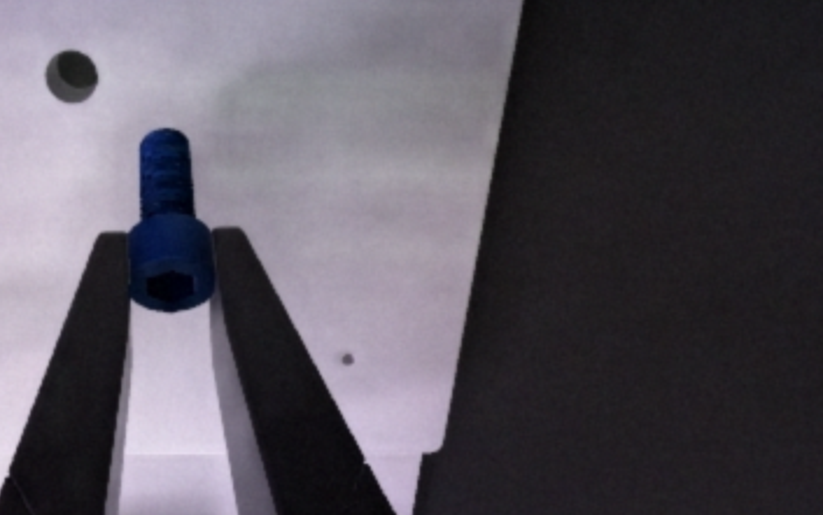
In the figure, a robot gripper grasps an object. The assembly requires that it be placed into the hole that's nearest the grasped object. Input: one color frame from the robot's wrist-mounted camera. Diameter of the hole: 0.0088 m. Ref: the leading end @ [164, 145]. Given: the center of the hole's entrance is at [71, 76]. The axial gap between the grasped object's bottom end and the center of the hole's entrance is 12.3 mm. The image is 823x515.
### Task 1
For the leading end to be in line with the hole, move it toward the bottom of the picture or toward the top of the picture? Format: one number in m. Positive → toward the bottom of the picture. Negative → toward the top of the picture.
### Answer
-0.009

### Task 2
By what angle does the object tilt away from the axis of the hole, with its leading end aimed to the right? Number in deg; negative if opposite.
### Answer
-1.9

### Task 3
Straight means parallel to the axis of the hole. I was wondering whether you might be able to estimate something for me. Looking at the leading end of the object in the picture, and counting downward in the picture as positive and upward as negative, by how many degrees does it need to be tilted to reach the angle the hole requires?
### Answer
+27.2°

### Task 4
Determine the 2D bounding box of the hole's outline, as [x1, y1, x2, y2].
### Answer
[46, 50, 97, 102]

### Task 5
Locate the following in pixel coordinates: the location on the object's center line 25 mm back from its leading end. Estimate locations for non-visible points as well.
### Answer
[170, 267]

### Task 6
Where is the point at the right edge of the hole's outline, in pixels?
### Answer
[97, 77]

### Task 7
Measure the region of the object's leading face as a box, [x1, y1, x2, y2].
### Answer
[138, 125, 189, 163]

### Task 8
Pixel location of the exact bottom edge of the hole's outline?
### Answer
[72, 102]

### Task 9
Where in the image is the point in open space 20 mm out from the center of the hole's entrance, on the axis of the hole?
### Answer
[56, 99]

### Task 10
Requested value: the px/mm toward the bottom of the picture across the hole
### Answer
5.8

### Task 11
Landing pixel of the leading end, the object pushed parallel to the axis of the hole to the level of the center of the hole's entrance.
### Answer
[163, 127]

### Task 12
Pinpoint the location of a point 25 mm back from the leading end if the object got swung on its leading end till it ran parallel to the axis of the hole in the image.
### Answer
[166, 195]
